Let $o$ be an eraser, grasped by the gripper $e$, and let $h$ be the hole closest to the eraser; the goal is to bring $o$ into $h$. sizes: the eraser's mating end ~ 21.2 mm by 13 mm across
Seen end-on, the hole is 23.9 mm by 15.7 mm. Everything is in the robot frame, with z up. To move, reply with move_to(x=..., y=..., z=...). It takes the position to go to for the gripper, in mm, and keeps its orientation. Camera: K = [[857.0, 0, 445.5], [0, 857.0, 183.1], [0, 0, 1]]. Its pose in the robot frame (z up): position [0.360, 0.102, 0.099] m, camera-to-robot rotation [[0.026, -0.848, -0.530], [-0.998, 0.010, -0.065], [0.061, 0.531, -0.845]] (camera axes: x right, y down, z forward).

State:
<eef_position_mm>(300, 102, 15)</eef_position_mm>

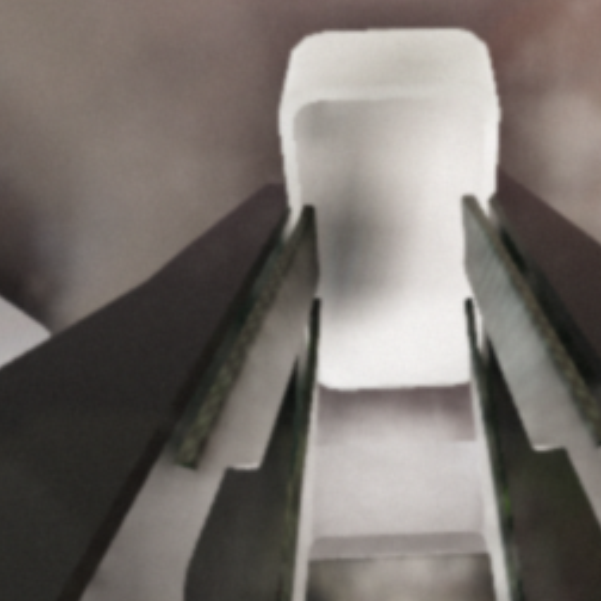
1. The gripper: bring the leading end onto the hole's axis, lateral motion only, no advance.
move_to(x=300, y=102, z=30)
